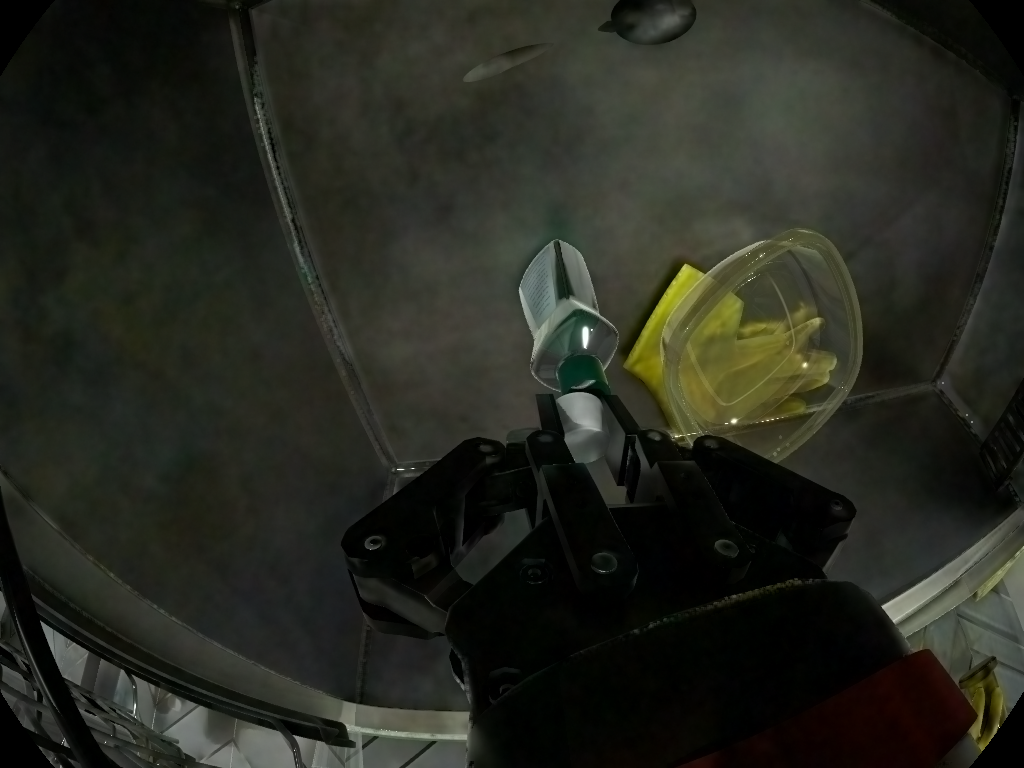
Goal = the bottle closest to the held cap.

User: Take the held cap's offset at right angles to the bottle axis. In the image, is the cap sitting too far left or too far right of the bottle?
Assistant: Left
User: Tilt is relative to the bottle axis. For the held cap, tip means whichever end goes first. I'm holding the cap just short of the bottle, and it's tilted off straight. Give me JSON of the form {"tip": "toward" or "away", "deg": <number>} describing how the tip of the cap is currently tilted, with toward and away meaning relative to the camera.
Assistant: {"tip": "toward", "deg": 4}
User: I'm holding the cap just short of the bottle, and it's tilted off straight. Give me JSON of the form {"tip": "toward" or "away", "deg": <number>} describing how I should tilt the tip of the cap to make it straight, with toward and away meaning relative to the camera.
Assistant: {"tip": "away", "deg": 4}
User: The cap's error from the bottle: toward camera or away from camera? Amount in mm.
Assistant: Away from camera, 2.0 mm.
